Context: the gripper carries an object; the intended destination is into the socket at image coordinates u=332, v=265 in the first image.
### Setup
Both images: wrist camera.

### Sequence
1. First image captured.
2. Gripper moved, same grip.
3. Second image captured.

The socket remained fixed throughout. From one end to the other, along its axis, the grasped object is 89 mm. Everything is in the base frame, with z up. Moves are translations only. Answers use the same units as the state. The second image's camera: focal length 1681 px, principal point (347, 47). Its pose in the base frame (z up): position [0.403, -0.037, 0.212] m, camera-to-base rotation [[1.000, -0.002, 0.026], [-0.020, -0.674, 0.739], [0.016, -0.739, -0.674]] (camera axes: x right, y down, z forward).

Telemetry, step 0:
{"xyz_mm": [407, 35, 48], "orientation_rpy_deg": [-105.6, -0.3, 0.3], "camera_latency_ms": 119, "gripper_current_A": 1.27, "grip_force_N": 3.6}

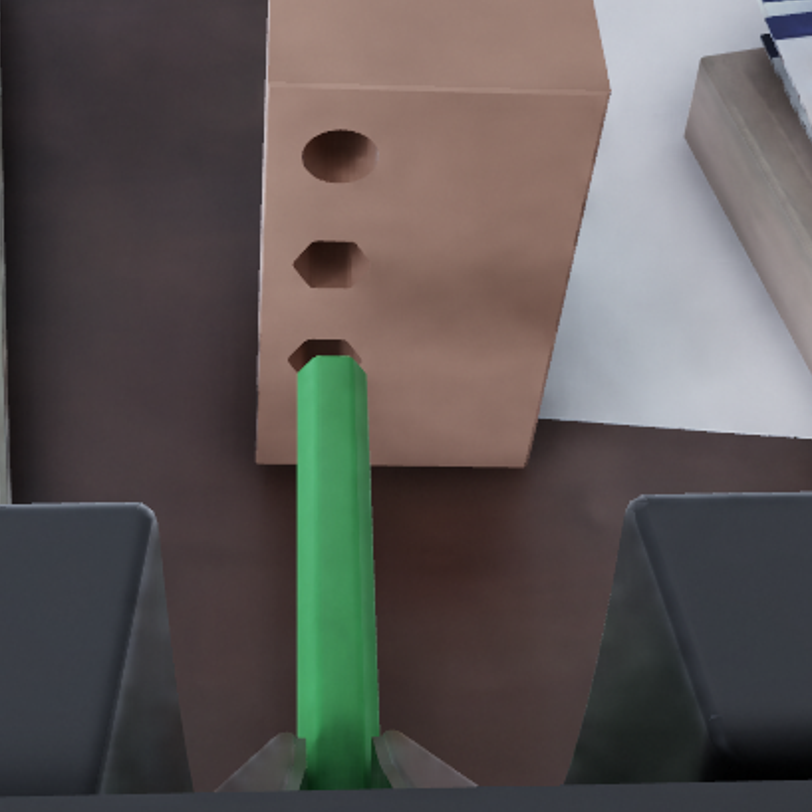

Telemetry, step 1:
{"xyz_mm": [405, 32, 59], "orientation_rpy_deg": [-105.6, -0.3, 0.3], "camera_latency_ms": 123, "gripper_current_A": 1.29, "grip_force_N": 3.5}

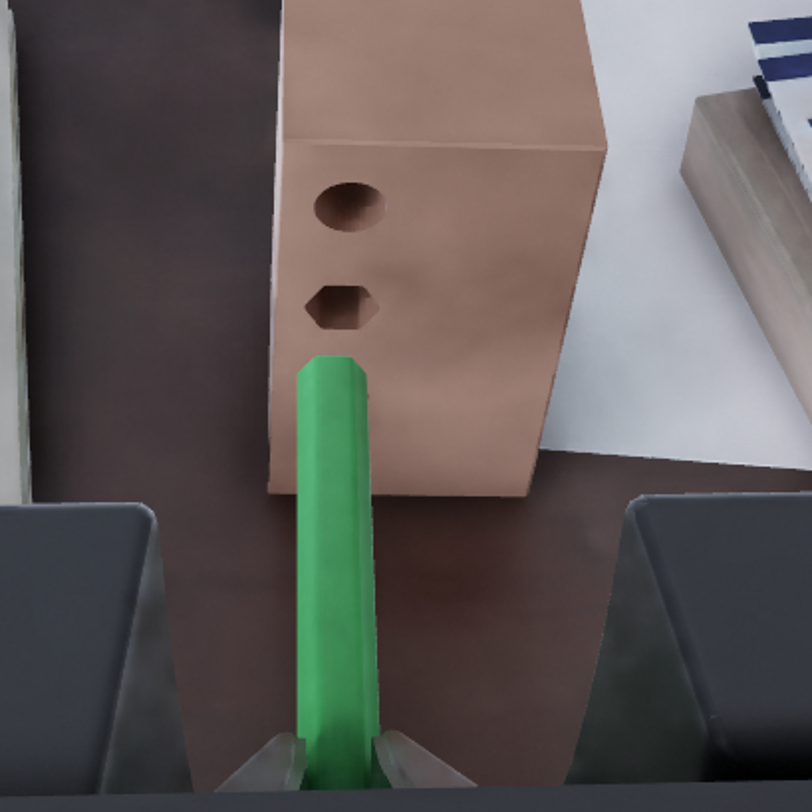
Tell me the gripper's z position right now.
59
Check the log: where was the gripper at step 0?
[407, 35, 48]
